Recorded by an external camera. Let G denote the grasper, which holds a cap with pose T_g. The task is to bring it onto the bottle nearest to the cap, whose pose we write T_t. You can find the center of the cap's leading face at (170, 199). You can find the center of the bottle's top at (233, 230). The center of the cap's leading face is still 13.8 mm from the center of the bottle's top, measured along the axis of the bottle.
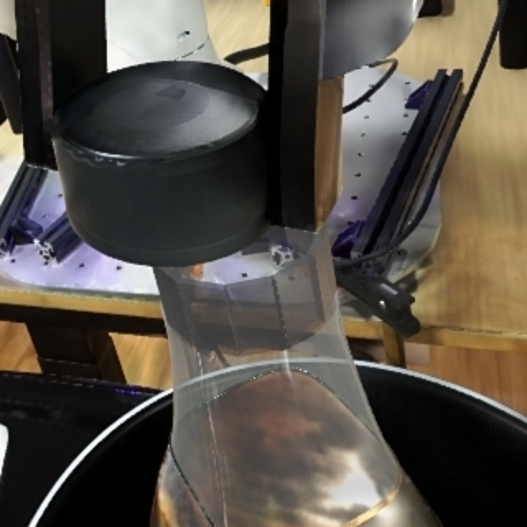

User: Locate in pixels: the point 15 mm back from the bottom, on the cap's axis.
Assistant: (161, 127)
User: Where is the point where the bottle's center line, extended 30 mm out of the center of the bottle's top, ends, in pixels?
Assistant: (203, 93)
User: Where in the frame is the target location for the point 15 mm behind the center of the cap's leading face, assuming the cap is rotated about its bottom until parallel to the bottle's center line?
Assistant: (152, 127)
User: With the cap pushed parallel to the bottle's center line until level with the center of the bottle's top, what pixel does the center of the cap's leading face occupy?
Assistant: (185, 259)
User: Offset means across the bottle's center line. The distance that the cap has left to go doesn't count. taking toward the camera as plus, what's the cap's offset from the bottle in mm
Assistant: +6.3 mm
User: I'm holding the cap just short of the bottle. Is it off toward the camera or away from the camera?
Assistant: It's off toward the camera.
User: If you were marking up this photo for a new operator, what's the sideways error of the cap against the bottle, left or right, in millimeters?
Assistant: Left, 10.0 mm
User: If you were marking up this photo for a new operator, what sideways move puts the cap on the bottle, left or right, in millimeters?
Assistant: Right, 10.0 mm
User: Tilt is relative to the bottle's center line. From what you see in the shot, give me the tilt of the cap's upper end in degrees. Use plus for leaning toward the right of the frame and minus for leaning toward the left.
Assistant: 6°
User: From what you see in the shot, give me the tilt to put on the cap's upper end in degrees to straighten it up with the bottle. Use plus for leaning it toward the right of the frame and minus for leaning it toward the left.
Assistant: -6°
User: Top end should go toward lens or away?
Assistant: away
